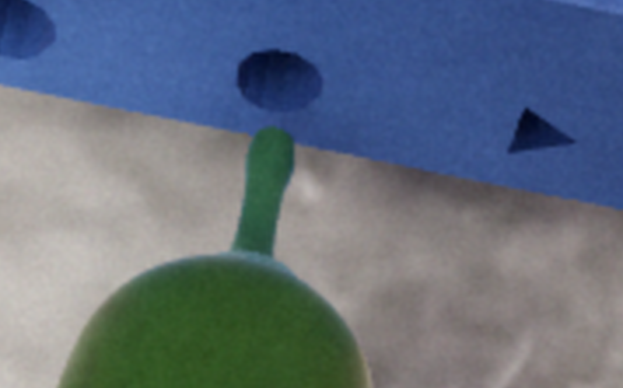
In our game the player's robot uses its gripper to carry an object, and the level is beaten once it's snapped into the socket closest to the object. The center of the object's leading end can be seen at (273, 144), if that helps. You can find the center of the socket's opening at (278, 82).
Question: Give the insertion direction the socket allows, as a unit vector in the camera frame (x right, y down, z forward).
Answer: [0.09, -0.92, 0.39]
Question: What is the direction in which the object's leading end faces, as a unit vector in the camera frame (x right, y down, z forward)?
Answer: [0.06, -0.78, 0.62]
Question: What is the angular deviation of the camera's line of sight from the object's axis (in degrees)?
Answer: 36
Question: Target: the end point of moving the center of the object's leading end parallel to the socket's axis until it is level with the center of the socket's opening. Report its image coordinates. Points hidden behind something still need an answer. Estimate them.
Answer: (277, 115)
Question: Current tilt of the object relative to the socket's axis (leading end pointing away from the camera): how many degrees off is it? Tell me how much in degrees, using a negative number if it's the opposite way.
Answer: 15
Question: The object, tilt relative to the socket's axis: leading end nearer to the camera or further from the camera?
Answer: further
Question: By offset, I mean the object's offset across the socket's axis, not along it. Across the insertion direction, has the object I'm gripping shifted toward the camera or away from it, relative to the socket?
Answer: It has shifted away from the camera.
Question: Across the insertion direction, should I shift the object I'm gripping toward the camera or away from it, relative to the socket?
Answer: I should shift it toward the camera.
